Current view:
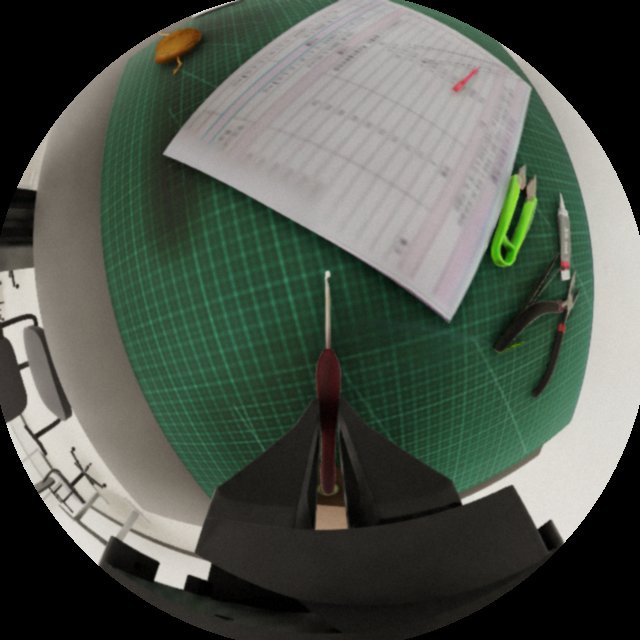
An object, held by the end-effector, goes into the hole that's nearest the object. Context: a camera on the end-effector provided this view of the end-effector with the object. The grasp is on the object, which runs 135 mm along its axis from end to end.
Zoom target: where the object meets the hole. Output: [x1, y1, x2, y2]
[270, 440, 370, 540]
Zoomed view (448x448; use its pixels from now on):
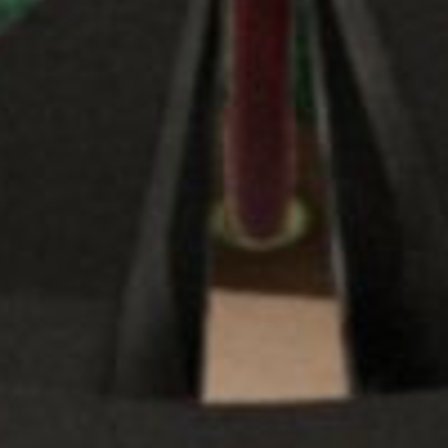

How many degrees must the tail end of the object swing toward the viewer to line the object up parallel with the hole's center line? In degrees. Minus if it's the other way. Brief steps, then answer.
If it were straight, the object would be seen about 35° from end-on
It's seen about 38° from end-on
Its tail end leans 38 - 35 = 3° away from the viewer, so its leading end points toward the viewer
Answer: 3

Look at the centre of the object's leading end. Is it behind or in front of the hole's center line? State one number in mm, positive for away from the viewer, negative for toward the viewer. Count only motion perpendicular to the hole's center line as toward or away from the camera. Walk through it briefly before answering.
Leading end at (260, 235), hole at (260, 218)
Gap along the axis ≈ 2.9 mm
Pushed straight in, it lands at (259, 246)
Its miss has a component of 27.3 px toward the viewer
Scale that way ≈ 5.04 px/mm
Offset = 27.3 / 5.04 = 5.4 mm
Answer: -5.4
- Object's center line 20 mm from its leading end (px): (261, 150)
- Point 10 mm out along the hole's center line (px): (261, 181)
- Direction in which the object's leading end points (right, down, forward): [0.01, 0.99, 0.15]
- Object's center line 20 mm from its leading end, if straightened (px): (262, 156)
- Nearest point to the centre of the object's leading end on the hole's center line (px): (260, 208)
